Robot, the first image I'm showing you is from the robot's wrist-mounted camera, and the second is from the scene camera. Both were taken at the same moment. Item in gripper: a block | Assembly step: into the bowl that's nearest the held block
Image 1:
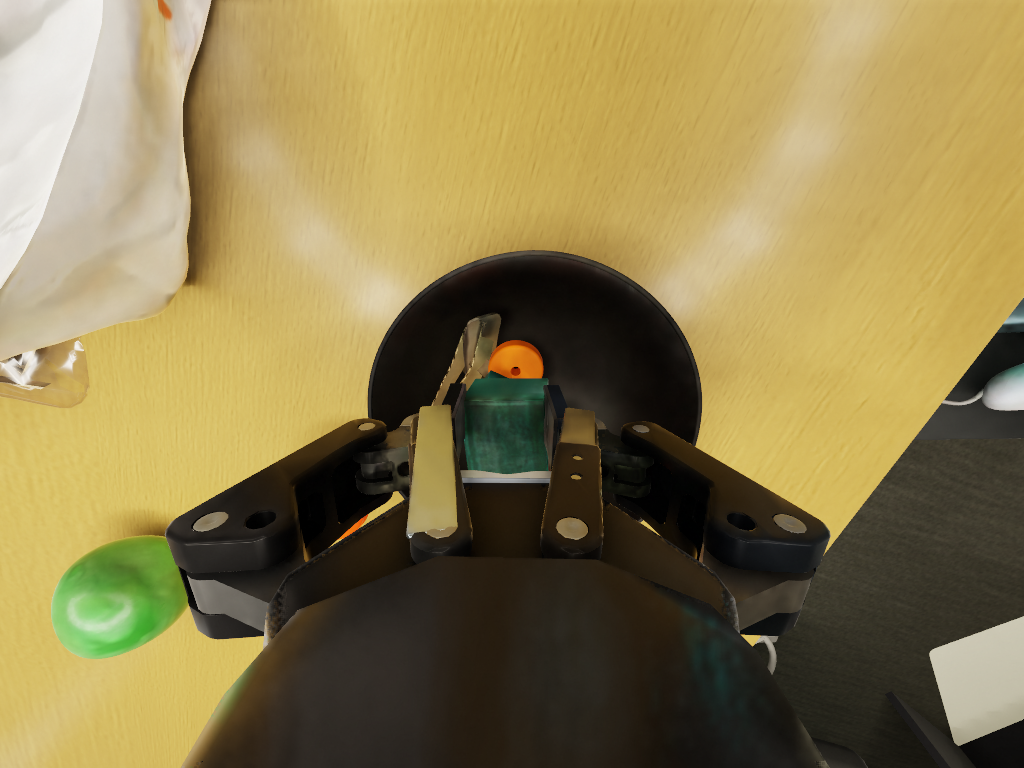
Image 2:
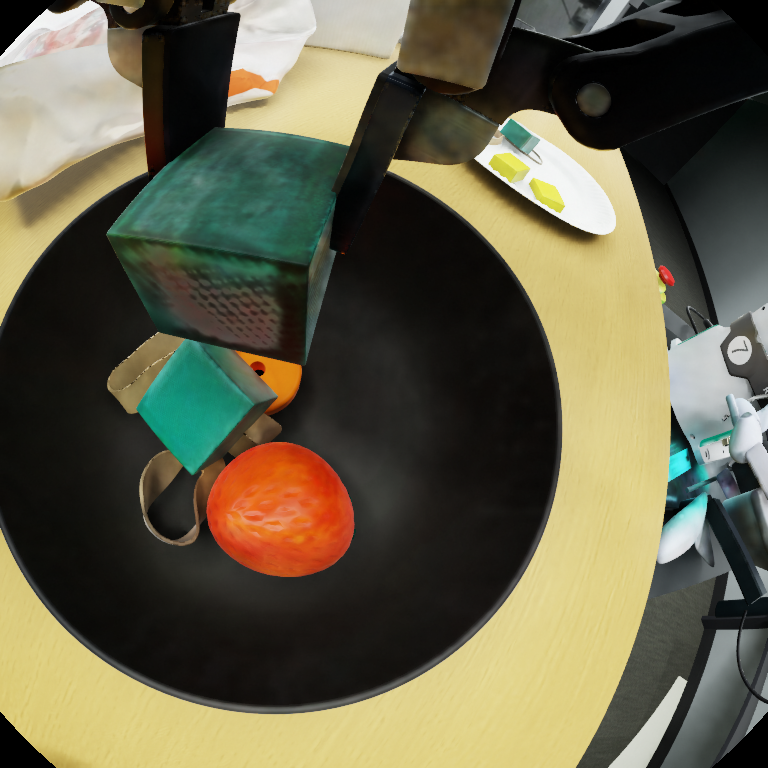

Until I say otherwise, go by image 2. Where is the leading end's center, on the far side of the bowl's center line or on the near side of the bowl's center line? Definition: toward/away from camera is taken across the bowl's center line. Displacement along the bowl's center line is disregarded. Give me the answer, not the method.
far side
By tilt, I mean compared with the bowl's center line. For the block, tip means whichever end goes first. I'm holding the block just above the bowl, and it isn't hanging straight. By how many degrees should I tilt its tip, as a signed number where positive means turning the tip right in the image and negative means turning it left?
-2°
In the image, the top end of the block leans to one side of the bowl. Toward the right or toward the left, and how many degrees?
Toward the left, 2°
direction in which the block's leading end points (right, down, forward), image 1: [0.11, -0.34, 0.93]
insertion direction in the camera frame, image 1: [0.05, -0.37, 0.93]
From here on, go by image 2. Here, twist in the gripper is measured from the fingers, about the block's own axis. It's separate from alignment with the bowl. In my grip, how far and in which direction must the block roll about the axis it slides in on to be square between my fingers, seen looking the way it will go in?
5° clockwise
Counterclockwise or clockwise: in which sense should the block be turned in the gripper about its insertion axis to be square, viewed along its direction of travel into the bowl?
Clockwise
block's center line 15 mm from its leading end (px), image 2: (249, 234)
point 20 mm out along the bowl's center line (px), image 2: (271, 280)
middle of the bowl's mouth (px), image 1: (530, 426)
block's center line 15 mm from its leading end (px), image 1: (511, 427)
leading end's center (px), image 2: (253, 281)
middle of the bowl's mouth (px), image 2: (270, 333)
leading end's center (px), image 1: (514, 414)
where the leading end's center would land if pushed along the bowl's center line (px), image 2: (253, 293)
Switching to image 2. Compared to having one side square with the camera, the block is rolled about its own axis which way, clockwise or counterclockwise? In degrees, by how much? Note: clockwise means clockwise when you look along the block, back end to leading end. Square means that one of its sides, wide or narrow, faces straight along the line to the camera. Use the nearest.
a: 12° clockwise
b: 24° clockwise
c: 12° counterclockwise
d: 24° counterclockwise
b
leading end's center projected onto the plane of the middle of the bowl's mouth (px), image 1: (514, 409)
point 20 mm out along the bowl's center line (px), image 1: (530, 446)
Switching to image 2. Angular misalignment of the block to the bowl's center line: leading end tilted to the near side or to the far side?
near side
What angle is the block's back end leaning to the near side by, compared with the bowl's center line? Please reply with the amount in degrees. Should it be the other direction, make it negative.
-3
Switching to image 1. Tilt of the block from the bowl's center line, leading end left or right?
right
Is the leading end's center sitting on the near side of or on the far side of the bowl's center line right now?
near side
